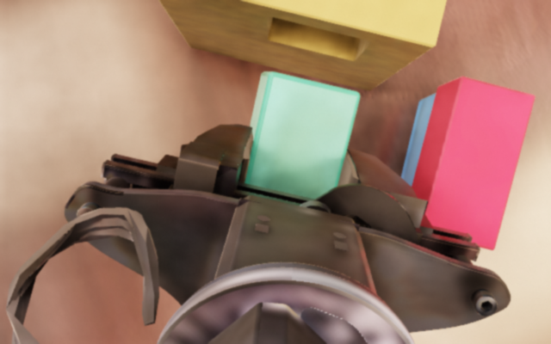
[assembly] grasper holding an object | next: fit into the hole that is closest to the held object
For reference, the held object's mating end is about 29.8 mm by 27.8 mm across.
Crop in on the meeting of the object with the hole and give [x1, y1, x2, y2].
[160, 0, 450, 290]
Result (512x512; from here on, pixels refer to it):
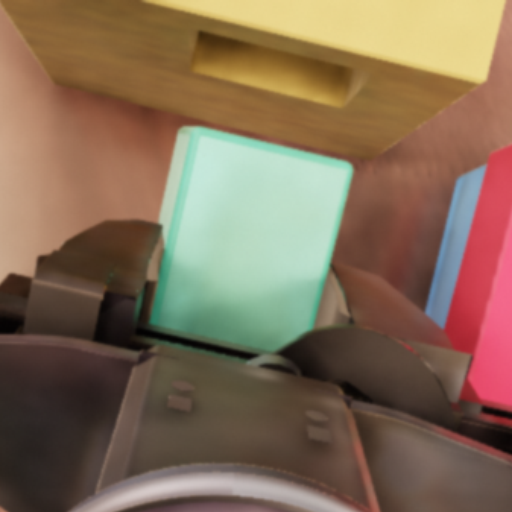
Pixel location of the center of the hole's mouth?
(273, 72)
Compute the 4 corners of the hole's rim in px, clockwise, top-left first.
(188, 27), (374, 73), (343, 108), (188, 70)
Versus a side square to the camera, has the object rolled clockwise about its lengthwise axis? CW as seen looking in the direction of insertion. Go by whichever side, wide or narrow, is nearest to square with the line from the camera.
Yes
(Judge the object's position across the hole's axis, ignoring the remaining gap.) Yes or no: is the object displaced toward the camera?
Yes
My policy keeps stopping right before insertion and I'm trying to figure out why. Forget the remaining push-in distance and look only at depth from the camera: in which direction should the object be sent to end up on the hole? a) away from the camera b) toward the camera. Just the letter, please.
a
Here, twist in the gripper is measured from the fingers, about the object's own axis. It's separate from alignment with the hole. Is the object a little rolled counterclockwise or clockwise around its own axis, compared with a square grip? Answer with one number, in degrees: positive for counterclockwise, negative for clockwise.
-7.6
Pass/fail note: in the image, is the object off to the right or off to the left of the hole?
Off to the right
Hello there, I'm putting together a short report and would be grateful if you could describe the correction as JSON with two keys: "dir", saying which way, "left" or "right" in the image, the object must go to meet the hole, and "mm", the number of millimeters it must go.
{"dir": "left", "mm": 1.0}
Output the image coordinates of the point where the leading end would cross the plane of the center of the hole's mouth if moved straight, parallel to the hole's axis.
(280, 65)
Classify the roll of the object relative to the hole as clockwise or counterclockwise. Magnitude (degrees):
8.3° clockwise
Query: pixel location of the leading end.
(262, 142)
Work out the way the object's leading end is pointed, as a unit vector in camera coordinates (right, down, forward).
[0.23, -0.96, -0.17]
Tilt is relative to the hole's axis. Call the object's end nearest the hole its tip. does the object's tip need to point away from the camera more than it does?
yes
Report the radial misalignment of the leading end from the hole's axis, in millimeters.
5.7
